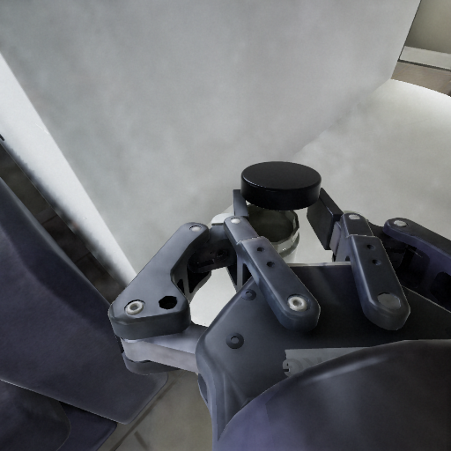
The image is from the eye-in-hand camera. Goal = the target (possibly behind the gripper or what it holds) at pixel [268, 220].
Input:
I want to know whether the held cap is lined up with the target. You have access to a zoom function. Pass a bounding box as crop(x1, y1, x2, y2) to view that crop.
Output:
crop(220, 140, 350, 270)
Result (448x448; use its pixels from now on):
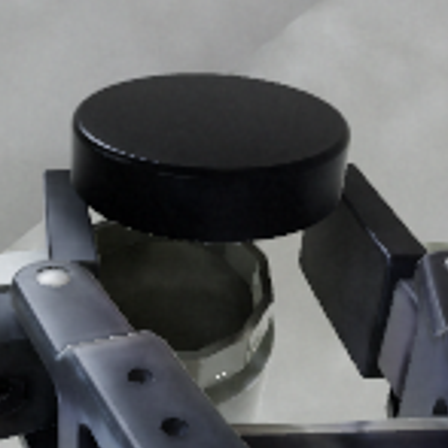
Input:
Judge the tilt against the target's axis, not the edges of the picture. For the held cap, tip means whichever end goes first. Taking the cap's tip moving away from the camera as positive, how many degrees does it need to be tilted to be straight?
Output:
18°
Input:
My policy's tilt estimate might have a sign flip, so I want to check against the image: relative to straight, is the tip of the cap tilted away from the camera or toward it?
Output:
The tip is tilted toward the camera.
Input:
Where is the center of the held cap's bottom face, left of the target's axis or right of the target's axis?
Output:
Right
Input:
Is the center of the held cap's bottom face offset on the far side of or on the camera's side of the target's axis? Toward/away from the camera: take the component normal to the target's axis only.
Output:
Far side
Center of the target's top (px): x=167, y=277
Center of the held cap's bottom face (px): x=203, y=181
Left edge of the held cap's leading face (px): x=71, y=173
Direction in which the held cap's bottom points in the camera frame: [0.02, 0.85, 0.53]
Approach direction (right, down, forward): [0.07, 0.65, 0.76]
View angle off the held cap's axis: 65°
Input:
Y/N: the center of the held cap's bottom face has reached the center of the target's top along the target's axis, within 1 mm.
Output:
No
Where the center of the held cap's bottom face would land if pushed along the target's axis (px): x=193, y=263
